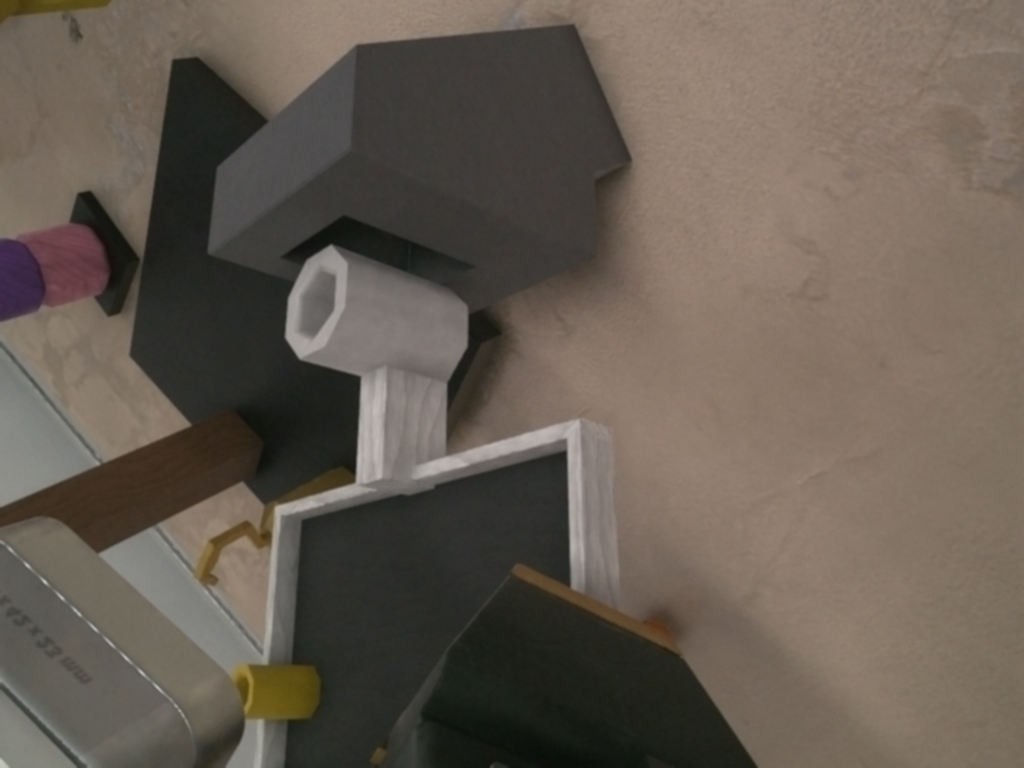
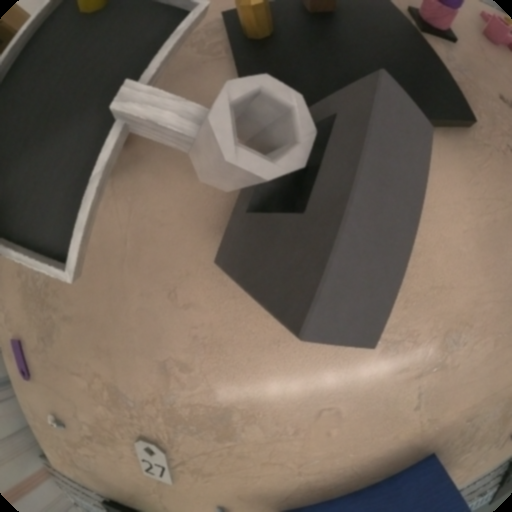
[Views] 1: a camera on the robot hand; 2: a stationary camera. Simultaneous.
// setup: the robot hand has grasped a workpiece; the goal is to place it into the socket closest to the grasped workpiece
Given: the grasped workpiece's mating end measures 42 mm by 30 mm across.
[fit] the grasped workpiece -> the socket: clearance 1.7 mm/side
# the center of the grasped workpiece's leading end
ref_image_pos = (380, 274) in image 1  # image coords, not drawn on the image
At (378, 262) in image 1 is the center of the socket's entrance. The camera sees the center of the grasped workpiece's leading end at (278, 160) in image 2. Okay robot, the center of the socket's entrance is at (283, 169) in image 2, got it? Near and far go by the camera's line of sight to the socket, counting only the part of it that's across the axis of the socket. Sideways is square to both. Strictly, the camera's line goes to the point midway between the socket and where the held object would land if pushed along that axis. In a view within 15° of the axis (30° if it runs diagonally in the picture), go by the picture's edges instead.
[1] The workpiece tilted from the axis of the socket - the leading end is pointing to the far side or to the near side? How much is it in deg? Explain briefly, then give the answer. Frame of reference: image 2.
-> If it were straight, the workpiece would be seen about 71° from end-on
It's seen about 70° from end-on
Its tail end leans 71 - 70 = 1° to the near side, so its leading end points to the far side
Answer: Far side, 1 degree
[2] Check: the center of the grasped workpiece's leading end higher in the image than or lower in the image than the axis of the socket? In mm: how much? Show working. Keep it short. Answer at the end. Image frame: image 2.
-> Leading end at (278, 160), socket at (283, 169)
Gap along the axis ≈ 1.7 mm
Pushed straight in, it lands at (282, 162)
Its miss has a component of 5.6 px toward the top of the picture
Scale that way ≈ 2.73 px/mm
Offset = 5.6 / 2.73 = 2.1 mm
Answer: Higher, 2.1 mm
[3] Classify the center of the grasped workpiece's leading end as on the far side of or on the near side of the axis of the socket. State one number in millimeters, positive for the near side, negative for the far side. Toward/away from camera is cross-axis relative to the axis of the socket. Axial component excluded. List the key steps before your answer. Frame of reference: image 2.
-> Image 2: leading end at (278, 160), socket at (283, 169)
Image 1: leading end at (380, 274), socket at (378, 262)
Let g be the gap along the axis, d the offset away from image 2's camera, and s the offset downward in image 2
s ≈ -2.1 mm
In image 2 it looks 3.1 mm out along the axis: 0.93 g + 0.37 d = 3.1
In image 1 it looks 0.7 mm across the axis (right is positive): 0.56 d + 0.83 s = 0.7
Solving: g = 1.6 mm, d = 4.4 mm
Answer: -4.4
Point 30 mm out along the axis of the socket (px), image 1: (374, 360)
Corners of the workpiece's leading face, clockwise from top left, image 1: (303, 261), (333, 242), (453, 287), (421, 302)
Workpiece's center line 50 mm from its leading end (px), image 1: (373, 439)
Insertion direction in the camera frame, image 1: [0.00, -0.95, 0.32]
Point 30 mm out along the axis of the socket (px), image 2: (205, 131)
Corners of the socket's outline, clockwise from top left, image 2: (271, 145), (337, 112), (304, 213), (245, 212)
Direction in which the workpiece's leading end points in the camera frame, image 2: [0.86, 0.30, 0.41]
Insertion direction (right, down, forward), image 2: [0.86, 0.31, 0.40]
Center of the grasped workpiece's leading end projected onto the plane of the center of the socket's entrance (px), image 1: (380, 269)
